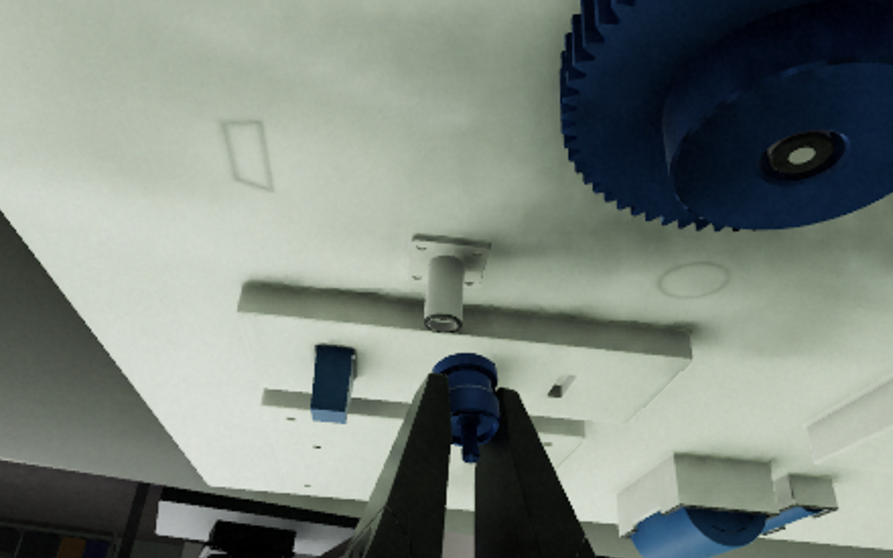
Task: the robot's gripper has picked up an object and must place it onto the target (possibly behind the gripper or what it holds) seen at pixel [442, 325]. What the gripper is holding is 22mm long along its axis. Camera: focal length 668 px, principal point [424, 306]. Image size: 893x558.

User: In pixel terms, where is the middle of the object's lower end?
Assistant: [463, 372]

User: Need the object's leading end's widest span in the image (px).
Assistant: 66 px

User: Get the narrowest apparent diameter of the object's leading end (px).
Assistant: 42 px

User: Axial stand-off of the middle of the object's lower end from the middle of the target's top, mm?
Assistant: 6.9 mm

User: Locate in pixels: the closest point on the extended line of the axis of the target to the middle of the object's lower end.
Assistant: [440, 353]

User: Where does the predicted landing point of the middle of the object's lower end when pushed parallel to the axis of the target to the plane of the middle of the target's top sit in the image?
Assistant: [465, 345]

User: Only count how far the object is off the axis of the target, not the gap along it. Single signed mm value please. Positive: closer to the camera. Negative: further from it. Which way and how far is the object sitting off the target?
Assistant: -9.1

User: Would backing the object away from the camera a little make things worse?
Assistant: Yes

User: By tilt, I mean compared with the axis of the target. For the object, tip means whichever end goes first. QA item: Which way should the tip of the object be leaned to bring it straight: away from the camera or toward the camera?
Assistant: The tip should be leaned 16° toward the camera.

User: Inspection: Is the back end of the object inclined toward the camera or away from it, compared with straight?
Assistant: The back end is inclined 16° toward the camera.

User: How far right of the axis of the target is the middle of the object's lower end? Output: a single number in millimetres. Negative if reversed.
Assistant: +5.2
